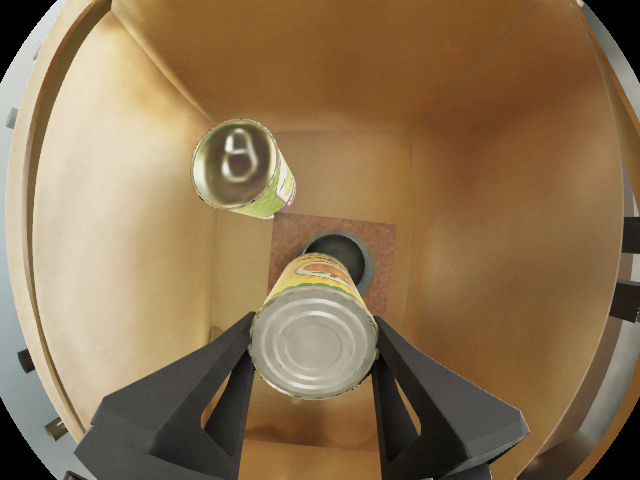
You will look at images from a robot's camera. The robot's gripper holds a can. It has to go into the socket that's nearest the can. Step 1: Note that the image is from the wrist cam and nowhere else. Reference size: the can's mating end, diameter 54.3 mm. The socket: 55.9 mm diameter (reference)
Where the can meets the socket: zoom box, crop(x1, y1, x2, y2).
crop(240, 180, 450, 390)
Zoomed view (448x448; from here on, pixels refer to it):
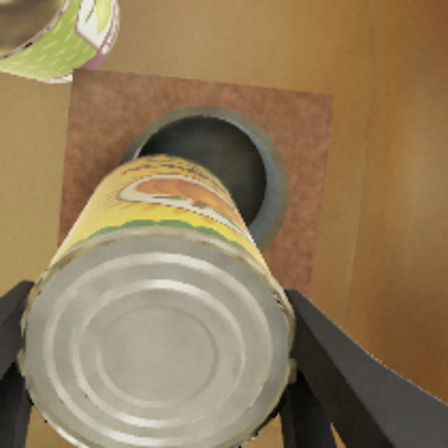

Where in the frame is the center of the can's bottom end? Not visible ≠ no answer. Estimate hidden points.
(161, 231)

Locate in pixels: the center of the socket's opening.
(202, 193)

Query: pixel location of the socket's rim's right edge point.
(280, 192)

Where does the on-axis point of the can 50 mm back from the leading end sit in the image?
(159, 287)

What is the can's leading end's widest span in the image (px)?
156 px

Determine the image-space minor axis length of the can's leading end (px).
147 px

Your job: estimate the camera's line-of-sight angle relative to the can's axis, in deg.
17°

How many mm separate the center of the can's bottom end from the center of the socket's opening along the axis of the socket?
Hard to tell when looking along the axis: about 0 to 12 mm. A look from the side would help.

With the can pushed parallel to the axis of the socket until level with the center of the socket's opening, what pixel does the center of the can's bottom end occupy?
(162, 226)

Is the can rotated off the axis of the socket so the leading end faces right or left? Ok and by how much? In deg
left, 1°

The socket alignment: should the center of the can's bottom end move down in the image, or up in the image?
up

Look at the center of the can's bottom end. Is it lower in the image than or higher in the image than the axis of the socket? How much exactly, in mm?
lower, 12.3 mm

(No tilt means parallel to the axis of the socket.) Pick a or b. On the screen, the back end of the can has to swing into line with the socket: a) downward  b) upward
b

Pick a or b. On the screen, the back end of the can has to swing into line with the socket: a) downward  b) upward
b
